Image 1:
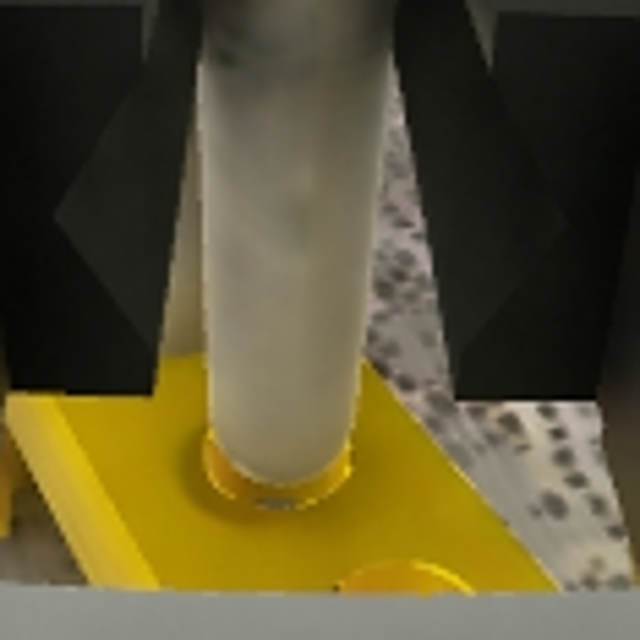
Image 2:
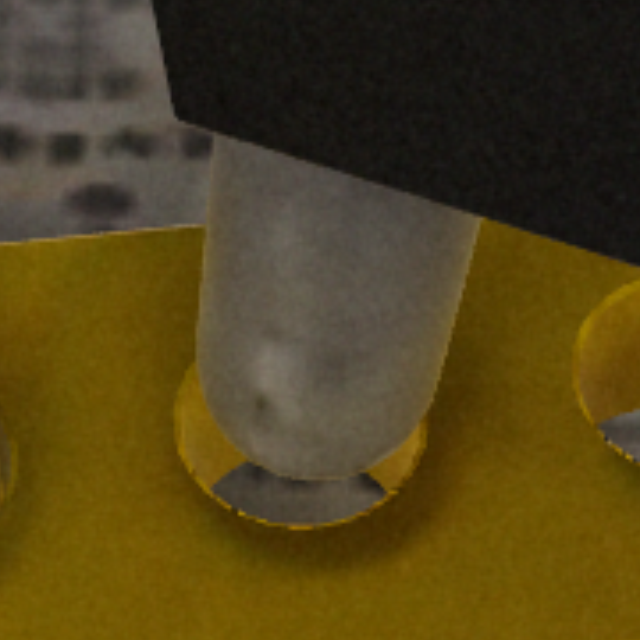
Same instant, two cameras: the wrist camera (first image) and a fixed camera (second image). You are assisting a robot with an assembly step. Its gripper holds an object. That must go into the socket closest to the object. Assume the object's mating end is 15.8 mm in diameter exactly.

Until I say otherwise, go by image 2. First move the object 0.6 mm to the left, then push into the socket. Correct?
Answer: No. Swing the object's rear end 4° to the left, pivoting on its lower end. Then make that move, and guide it straight in.
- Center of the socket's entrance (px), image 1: [277, 452]
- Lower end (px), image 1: [280, 446]
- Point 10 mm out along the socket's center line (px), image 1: [279, 389]
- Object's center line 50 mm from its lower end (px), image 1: [295, 79]
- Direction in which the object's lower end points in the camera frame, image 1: [-0.02, 0.78, 0.62]
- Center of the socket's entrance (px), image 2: [301, 418]
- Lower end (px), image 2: [310, 404]
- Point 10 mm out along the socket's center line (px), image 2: [304, 336]
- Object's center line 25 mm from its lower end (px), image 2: [347, 189]
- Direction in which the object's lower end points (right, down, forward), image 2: [-0.18, 0.52, 0.84]
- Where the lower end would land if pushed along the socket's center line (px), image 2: [310, 415]
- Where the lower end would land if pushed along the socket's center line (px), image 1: [280, 455]
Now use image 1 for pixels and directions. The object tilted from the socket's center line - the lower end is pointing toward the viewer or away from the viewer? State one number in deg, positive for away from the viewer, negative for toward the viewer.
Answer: +4
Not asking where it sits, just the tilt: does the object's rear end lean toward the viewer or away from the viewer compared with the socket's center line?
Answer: Toward
